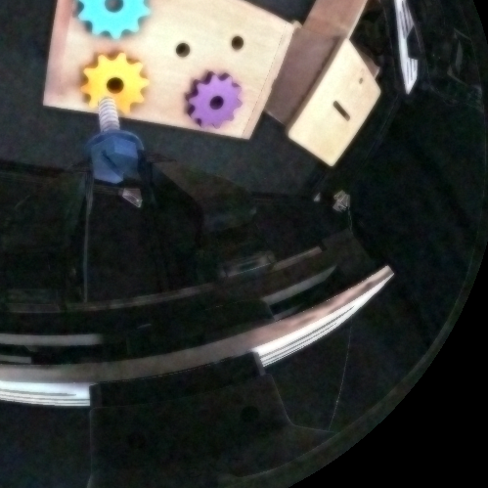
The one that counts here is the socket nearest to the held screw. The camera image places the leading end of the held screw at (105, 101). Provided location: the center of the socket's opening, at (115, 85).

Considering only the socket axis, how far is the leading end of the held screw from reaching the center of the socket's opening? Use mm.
24 mm
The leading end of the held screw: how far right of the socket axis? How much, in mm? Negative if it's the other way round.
-9
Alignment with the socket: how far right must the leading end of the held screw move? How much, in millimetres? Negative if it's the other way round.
9
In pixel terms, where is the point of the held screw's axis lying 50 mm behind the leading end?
(112, 156)
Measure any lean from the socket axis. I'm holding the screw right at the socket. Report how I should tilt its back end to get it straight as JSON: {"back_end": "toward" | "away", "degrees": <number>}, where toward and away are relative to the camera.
{"back_end": "toward", "degrees": 14}
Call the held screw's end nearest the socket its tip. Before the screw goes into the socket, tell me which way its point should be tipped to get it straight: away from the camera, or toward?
Away
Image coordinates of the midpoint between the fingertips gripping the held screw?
(114, 158)
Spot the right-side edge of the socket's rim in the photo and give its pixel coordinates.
(123, 84)
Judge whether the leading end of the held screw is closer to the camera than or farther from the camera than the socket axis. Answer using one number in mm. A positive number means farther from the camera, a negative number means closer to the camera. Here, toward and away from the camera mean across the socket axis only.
1
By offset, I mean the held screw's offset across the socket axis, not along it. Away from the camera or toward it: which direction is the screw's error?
Away from the camera.
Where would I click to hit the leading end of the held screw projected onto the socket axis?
(118, 97)
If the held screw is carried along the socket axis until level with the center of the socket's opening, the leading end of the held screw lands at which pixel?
(103, 89)
